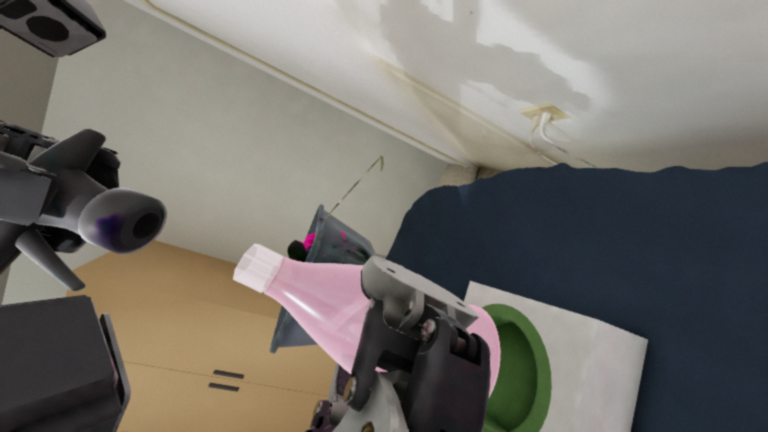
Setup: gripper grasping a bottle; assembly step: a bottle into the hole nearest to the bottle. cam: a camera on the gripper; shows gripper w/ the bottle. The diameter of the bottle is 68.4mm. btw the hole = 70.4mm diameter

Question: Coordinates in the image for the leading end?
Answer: (467, 360)
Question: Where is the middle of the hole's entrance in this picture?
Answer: (492, 367)
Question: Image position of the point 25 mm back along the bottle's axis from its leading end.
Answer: (434, 345)
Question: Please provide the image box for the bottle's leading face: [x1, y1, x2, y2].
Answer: [441, 312, 502, 419]
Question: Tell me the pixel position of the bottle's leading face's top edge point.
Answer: (478, 311)
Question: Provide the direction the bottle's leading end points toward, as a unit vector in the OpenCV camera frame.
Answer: [0.89, 0.44, 0.11]
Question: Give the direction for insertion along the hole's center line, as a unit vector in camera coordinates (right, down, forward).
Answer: [0.89, 0.37, 0.27]
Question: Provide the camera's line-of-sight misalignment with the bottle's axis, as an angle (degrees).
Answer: 58.0°
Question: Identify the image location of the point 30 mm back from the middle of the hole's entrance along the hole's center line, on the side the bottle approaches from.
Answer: (457, 357)
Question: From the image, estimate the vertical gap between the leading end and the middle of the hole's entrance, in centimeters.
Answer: 2.5 cm
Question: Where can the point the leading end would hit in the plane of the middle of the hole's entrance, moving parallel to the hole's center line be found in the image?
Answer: (497, 368)
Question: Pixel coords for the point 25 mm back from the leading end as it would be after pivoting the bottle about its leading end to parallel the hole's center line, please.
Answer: (436, 351)
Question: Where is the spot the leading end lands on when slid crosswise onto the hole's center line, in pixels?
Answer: (462, 359)
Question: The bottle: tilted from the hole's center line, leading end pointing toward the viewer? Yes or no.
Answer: Yes
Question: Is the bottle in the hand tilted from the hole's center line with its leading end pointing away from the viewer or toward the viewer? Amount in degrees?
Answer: Toward, 7.4°
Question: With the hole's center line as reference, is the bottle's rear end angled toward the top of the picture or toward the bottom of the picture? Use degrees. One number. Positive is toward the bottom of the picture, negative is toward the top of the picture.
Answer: -7.1
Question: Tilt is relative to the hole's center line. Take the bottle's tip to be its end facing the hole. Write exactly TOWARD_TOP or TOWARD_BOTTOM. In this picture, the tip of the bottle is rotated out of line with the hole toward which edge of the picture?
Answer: TOWARD_BOTTOM
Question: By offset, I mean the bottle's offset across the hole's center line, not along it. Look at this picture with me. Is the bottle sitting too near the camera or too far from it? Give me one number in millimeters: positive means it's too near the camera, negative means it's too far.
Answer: +5 mm
